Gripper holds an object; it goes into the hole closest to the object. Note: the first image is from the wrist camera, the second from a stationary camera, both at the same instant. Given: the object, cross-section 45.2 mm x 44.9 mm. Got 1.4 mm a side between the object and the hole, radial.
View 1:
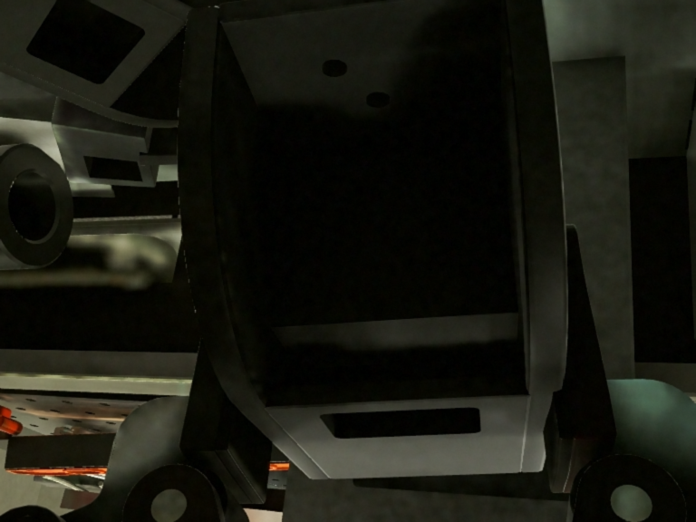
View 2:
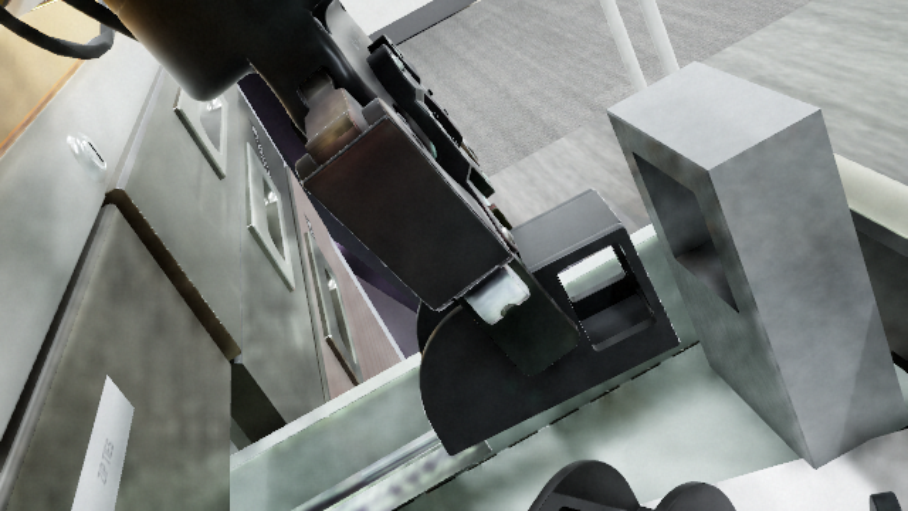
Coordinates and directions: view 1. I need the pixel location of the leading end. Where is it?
(419, 363)

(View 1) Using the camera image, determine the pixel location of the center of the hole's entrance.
(465, 384)

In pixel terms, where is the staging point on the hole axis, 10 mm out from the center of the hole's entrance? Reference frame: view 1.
(457, 371)

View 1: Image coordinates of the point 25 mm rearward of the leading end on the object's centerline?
(407, 318)

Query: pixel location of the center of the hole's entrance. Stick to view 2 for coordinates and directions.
(683, 229)

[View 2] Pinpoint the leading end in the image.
(635, 261)

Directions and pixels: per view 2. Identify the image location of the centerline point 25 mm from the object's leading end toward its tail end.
(567, 295)

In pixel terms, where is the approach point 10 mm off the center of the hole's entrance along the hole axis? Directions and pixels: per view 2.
(657, 243)

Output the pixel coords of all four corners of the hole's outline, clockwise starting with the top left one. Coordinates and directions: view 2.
(631, 150), (694, 192), (740, 314), (674, 259)

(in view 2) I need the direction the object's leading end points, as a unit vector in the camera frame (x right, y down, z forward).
[0.88, -0.46, -0.11]

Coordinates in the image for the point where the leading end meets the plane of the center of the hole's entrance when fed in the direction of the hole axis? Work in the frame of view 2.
(690, 231)

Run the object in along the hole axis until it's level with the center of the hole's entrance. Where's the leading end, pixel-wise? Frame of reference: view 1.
(438, 390)

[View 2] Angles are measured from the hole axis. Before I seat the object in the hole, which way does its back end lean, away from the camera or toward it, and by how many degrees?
Away from the camera, by 6.7 degrees.

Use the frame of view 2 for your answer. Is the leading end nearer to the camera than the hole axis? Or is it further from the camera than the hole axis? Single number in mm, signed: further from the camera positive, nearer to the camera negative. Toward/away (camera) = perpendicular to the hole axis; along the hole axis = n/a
-6

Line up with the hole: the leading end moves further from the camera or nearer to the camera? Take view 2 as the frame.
further

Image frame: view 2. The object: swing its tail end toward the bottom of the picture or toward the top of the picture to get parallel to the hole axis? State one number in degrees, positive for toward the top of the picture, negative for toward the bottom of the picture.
-2.1

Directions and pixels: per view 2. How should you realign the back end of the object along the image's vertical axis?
Tilt it down

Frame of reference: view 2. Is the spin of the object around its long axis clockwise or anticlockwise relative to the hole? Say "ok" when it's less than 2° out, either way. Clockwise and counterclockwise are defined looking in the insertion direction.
anticlockwise

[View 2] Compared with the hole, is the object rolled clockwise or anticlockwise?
anticlockwise

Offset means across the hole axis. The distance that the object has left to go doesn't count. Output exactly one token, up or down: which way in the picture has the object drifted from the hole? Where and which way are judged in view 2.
down

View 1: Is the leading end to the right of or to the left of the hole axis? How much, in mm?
6 mm left

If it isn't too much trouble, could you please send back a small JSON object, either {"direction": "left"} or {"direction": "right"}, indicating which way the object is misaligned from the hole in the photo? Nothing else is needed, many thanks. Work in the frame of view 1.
{"direction": "left"}
